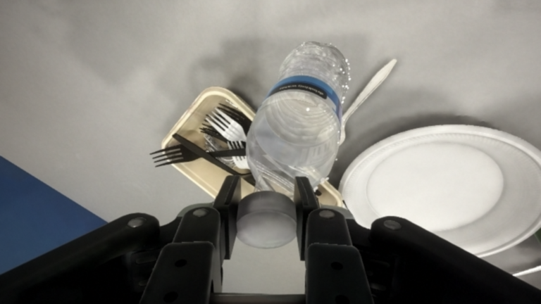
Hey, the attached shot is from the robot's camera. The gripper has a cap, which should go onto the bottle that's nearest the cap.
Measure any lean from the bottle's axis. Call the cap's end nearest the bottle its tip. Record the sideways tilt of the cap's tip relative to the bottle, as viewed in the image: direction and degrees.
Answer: Left, 15°
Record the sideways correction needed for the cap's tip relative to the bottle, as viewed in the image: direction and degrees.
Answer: Right, 15°
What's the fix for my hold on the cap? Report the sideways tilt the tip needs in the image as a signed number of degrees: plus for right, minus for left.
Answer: 15°
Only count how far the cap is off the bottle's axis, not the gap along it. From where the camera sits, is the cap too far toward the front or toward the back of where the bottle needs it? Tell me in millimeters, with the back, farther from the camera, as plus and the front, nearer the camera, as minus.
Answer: -1.5 mm
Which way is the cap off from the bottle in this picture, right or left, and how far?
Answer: Left, 1.5 mm
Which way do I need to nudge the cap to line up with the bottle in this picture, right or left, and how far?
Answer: Right, 1.5 mm
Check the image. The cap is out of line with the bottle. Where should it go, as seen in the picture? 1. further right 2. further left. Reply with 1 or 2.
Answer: 1
